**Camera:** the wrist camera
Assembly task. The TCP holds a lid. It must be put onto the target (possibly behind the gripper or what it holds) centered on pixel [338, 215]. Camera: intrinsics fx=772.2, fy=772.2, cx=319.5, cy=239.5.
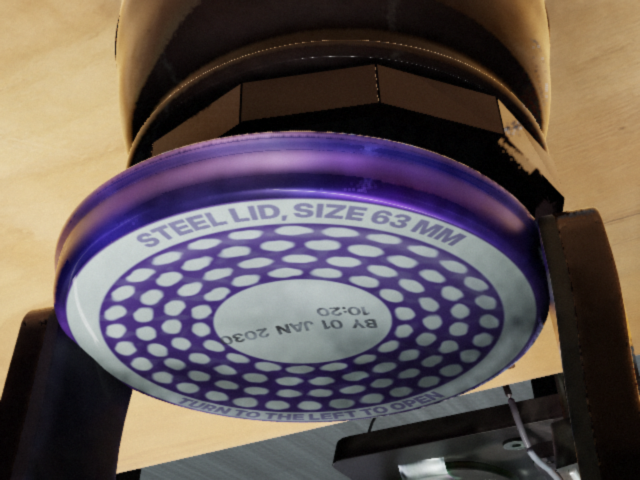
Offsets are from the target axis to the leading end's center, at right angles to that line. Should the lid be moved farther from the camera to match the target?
No

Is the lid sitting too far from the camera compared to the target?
Yes

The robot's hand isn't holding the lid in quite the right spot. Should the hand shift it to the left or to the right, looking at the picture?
It should shift it to the right.

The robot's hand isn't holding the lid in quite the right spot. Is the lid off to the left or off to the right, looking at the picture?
It's off to the left.

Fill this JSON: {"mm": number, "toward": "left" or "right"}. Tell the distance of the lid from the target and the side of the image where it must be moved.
{"mm": 5.4, "toward": "right"}
